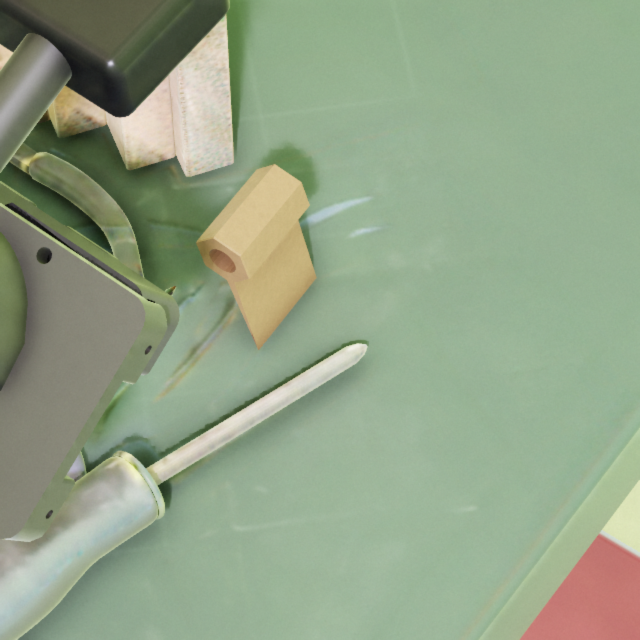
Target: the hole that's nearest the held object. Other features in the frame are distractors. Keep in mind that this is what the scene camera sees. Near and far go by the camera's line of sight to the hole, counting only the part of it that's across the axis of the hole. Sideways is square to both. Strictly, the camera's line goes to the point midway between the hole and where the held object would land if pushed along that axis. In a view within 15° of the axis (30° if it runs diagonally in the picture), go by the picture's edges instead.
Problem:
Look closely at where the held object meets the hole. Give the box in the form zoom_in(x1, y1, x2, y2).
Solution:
zoom_in(140, 200, 260, 320)
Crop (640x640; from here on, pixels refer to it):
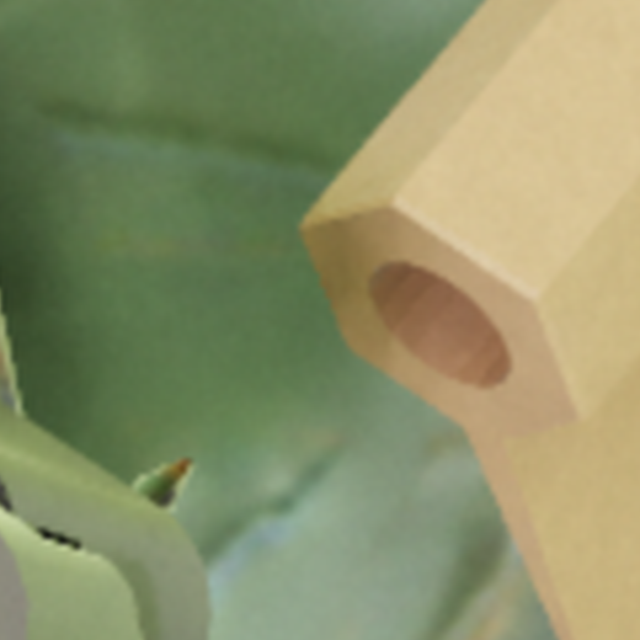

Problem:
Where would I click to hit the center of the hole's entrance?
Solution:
(439, 324)

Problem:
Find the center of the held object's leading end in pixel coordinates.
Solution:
(188, 463)

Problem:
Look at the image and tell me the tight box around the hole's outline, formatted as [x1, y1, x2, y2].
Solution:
[369, 262, 510, 387]

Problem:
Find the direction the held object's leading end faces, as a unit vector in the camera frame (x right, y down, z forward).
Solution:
[0.62, -0.61, 0.49]

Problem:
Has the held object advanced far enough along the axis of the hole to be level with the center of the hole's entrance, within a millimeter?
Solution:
no

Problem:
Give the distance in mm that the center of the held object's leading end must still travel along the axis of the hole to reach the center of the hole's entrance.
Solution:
16 mm

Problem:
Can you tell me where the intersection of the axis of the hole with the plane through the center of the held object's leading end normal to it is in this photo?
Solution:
(267, 532)

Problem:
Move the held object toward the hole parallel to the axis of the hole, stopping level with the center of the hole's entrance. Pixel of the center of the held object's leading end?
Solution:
(362, 255)

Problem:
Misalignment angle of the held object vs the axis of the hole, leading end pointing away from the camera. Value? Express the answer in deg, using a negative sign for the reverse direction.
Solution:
1

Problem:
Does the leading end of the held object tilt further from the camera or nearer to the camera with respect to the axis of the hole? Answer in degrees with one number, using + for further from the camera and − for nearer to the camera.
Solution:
1

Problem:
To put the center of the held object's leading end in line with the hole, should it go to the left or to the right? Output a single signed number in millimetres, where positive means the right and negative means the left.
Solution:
5

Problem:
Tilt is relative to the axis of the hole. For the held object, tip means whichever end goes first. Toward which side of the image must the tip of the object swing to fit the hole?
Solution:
Left

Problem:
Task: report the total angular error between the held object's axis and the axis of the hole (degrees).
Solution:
7°
